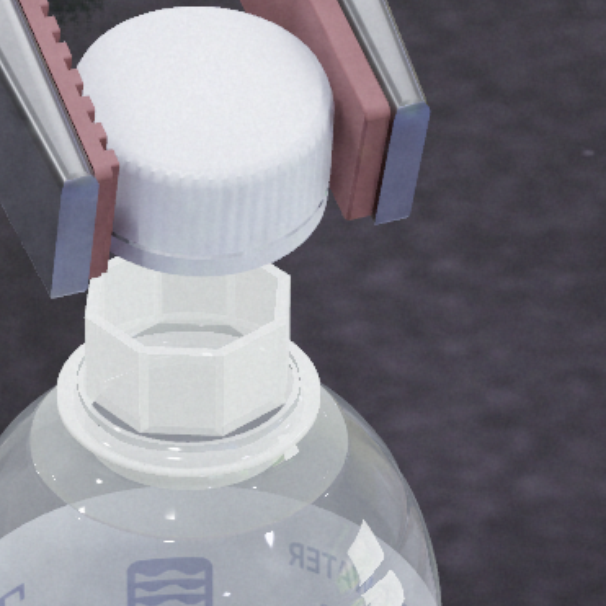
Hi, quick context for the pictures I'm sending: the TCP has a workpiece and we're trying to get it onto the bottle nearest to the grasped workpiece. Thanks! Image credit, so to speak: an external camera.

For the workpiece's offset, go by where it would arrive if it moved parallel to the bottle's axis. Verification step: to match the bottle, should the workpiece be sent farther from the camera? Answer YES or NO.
NO
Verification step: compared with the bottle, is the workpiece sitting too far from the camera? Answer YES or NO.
YES
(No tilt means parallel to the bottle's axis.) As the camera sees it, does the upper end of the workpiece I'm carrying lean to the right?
Yes
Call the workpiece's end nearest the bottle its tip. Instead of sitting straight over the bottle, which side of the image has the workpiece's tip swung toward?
Left
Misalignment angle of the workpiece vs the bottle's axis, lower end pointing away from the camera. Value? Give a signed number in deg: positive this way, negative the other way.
9
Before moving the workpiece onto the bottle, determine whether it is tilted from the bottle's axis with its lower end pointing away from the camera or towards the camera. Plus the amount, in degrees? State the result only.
Away, 9°
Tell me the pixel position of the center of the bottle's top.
(187, 295)
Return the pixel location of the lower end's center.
(196, 184)
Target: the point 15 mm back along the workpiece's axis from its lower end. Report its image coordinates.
(202, 88)
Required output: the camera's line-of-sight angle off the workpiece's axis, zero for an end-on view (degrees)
47°
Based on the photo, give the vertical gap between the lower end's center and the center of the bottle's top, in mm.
14.2 mm
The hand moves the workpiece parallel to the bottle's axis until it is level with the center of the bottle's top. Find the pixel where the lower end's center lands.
(196, 285)
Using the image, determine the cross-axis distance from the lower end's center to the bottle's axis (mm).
2.3 mm
